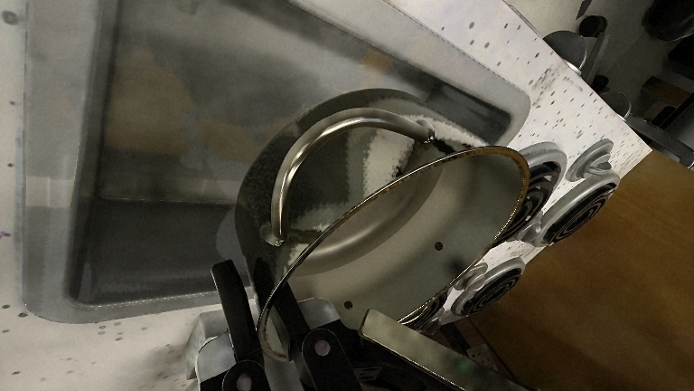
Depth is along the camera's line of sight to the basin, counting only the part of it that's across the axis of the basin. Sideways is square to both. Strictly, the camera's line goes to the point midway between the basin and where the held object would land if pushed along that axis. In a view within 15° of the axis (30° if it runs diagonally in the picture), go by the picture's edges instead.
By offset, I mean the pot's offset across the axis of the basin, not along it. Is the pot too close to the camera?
Yes.

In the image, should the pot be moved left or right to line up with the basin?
Left

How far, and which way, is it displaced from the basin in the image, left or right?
6.1 mm right
